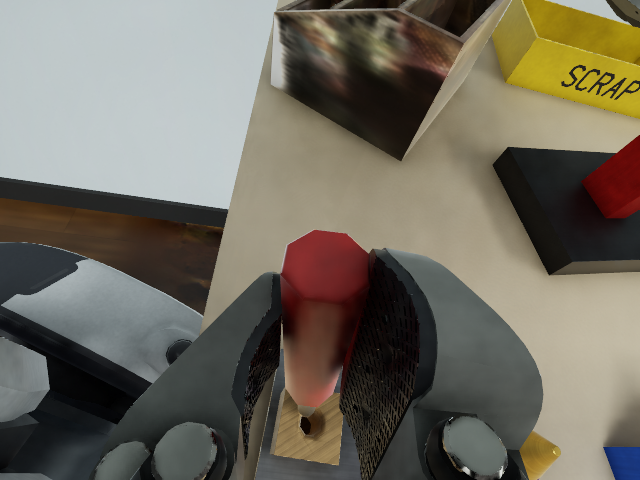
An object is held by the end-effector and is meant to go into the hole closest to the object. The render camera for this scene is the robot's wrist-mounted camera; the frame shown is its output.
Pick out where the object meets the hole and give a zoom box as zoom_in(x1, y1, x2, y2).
zoom_in(260, 360, 360, 460)
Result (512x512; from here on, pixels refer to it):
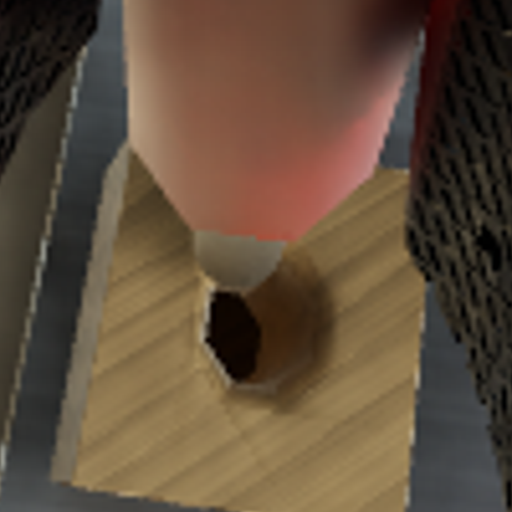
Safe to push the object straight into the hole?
No. Swing the object's rear end 6.6 degrees right and 7.3 degrees down in the image, pivoting on its leading end. Shift the object 2.9 mm right and 6.6 mm down in the image. Then guide it straight in.
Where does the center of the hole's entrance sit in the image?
(264, 322)
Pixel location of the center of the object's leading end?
(238, 240)
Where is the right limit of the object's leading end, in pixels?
(283, 240)
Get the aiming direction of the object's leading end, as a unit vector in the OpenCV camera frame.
[-0.07, 0.63, 0.77]
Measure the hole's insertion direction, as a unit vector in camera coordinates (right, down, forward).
[-0.18, 0.52, 0.84]
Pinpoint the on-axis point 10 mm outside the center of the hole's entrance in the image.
(282, 314)
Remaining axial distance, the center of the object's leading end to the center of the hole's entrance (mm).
Unclear from nearly end-on: about 0 to 15 mm. A look from the side would help.
